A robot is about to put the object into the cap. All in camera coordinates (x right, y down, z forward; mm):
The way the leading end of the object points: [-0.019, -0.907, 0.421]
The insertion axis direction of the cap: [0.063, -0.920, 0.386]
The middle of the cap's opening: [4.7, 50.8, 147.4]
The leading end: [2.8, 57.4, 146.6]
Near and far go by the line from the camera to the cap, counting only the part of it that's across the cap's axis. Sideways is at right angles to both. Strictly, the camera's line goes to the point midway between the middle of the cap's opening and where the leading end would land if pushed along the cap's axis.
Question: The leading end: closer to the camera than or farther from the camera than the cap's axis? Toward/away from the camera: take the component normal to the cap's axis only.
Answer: Farther
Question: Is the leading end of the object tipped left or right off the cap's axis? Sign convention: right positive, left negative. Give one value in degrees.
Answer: -5
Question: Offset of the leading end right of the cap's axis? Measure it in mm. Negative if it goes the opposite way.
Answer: -1.6
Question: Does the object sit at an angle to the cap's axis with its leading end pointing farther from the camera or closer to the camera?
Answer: Farther
